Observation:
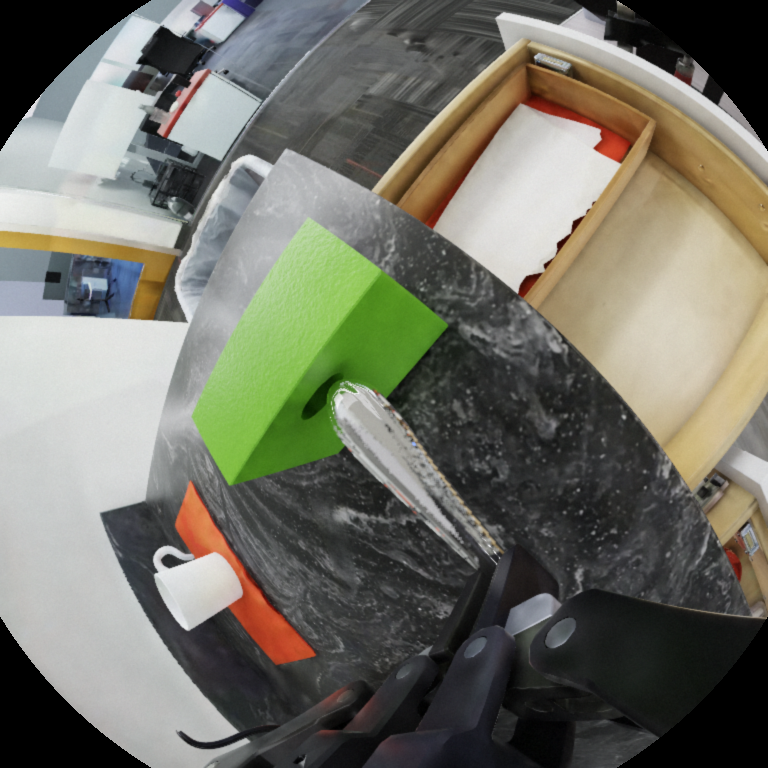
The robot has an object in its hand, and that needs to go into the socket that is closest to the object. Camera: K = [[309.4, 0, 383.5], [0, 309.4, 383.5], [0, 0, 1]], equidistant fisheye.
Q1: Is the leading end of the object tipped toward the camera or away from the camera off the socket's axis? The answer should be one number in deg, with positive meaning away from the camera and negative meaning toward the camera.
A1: 1
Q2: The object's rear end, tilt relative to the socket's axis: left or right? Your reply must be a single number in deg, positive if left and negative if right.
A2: 0
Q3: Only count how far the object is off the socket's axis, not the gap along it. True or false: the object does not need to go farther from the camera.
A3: False
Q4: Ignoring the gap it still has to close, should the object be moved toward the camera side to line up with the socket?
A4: No
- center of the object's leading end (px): (333, 385)
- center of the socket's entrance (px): (321, 397)
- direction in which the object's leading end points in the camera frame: [-0.66, -0.68, 0.34]
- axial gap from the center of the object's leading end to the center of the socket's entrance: 2.8 mm
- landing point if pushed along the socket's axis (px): (328, 380)
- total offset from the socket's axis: 9.2 mm
